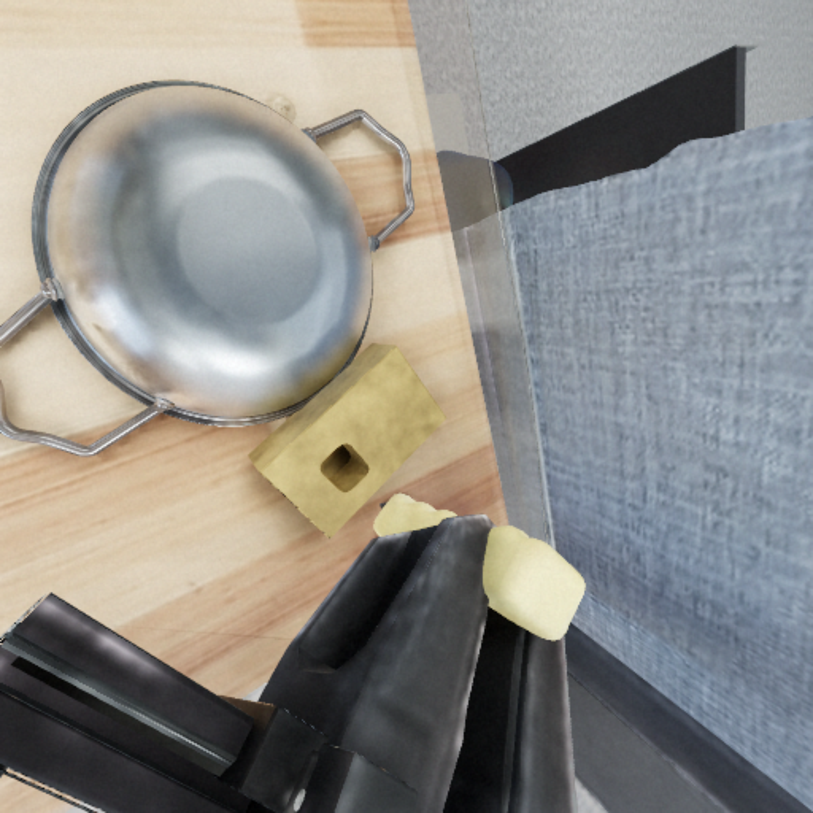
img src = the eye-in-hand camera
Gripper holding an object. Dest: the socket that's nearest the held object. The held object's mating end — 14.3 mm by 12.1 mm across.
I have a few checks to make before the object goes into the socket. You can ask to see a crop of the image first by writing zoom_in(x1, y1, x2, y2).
zoom_in(250, 340, 560, 650)
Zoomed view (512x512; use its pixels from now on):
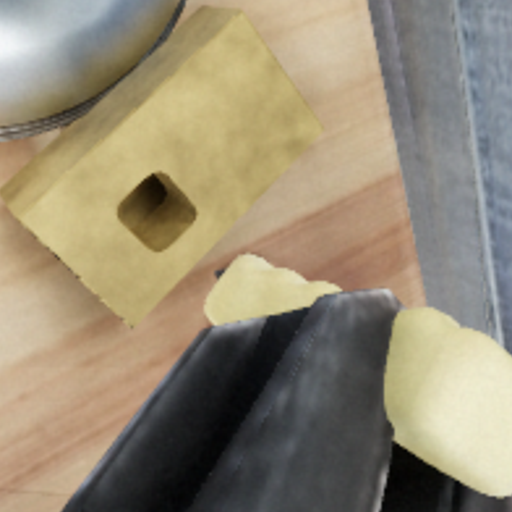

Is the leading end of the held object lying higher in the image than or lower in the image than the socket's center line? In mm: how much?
lower, 3.8 mm

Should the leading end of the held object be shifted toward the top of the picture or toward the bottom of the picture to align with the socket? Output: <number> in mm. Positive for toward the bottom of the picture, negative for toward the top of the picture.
-3.8

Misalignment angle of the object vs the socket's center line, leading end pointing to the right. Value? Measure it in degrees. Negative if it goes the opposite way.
4

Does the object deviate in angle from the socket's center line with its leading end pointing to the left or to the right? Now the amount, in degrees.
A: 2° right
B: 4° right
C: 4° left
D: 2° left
B

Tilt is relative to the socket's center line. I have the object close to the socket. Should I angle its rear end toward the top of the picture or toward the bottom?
Bottom

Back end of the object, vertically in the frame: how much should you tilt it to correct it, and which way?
13°, down

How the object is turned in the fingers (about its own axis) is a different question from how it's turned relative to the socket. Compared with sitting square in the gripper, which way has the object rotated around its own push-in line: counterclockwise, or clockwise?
It has rotated counterclockwise, by 3 degrees.

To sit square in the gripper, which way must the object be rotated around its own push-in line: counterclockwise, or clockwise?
It must be rotated clockwise, by 3 degrees.

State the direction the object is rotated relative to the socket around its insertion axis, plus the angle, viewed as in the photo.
counterclockwise, 8°

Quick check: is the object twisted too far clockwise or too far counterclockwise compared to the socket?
counterclockwise

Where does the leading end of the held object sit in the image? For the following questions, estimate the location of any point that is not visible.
(247, 301)

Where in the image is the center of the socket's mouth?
(157, 213)

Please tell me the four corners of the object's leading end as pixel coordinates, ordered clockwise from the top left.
(236, 246), (296, 294), (258, 355), (195, 308)

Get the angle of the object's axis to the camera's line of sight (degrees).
27°

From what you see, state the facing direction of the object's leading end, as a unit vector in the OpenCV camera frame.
[-0.43, 0.05, 0.90]

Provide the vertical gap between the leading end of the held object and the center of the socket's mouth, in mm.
36.1 mm

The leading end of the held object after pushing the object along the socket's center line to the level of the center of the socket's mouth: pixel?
(161, 230)
